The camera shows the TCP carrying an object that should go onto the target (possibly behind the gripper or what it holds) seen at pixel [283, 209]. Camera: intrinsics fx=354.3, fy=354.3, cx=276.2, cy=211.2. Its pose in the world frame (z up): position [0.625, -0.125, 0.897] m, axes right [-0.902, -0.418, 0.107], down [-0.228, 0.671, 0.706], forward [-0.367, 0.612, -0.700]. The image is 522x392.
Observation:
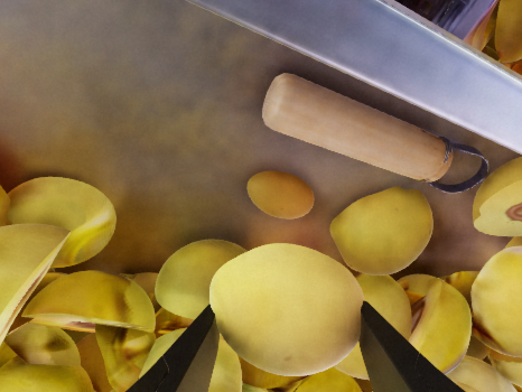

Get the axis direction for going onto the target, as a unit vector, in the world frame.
[0.00, 0.00, -1.00]
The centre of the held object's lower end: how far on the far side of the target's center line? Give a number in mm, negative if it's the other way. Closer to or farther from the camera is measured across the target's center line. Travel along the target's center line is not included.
4.0
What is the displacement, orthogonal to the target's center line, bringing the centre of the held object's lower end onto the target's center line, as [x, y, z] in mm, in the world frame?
[-2.0, -5.9, 0.0]
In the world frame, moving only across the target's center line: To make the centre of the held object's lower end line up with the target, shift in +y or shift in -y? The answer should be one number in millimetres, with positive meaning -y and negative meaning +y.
5.9
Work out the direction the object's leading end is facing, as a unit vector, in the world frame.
[-0.17, 0.19, -0.97]
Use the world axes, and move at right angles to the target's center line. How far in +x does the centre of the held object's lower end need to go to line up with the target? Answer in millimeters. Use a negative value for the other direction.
-2.0
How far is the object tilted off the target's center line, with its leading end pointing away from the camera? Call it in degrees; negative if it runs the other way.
15
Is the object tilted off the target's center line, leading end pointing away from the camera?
yes
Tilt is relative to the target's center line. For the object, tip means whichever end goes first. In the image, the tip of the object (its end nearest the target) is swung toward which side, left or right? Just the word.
right
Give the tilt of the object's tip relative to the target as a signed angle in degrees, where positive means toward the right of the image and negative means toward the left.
+3°
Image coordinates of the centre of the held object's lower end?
(288, 302)
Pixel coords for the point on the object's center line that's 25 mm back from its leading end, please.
(291, 350)
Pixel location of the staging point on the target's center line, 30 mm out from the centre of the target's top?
(290, 253)
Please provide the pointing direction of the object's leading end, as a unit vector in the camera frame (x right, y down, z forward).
[-0.03, -0.51, 0.86]
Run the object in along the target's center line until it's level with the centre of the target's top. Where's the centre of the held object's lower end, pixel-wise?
(275, 215)
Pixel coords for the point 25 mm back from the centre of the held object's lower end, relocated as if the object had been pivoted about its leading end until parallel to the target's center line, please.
(296, 359)
